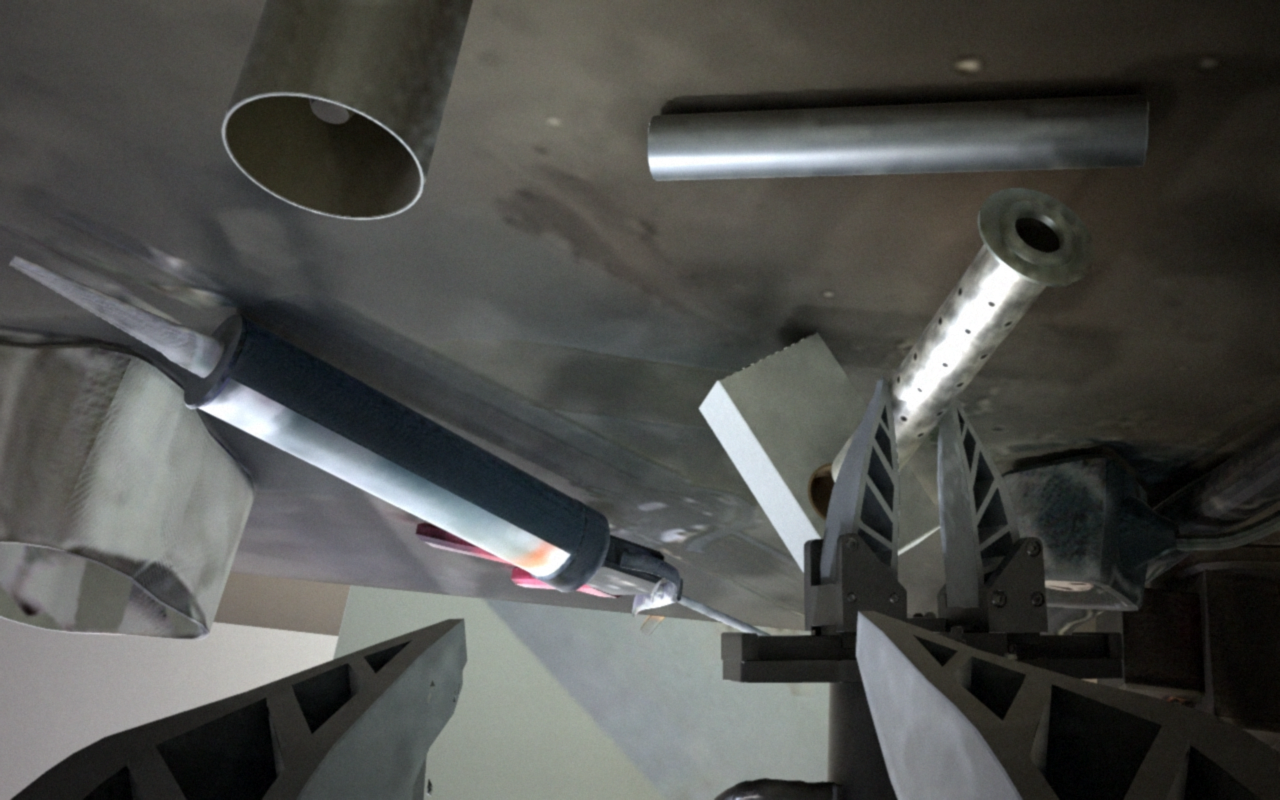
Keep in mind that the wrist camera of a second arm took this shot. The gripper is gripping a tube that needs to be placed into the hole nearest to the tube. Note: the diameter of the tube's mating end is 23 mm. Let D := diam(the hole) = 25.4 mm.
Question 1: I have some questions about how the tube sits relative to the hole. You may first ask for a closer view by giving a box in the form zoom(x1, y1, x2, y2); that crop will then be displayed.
zoom(750, 360, 940, 550)
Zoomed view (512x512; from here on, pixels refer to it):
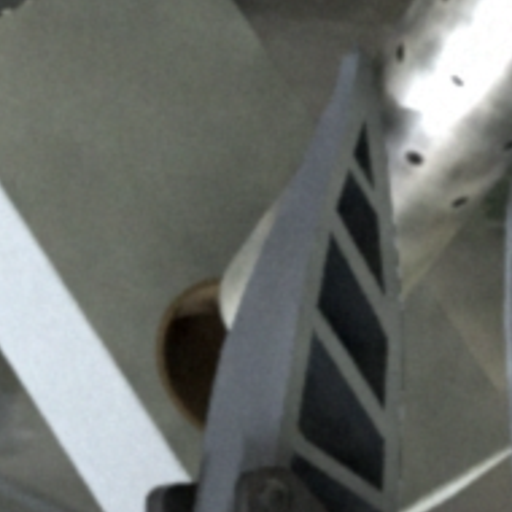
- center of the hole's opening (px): (241, 361)
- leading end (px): (293, 311)
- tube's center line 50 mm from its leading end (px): (425, 132)
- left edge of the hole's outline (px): (162, 355)
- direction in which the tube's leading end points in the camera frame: [-0.22, 0.53, 0.82]
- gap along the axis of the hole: 0.0209 m
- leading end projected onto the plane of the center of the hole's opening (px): (241, 360)
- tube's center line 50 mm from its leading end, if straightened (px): (433, 180)
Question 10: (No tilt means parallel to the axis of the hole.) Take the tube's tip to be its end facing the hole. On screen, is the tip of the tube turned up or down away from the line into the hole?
down
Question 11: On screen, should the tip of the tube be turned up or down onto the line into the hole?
up
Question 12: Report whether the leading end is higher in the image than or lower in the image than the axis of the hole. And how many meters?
higher, 0.0003 m
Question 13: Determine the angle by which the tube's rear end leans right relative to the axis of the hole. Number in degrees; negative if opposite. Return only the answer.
-0.2
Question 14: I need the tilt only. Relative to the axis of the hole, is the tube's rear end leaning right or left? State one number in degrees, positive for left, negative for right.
+0.2
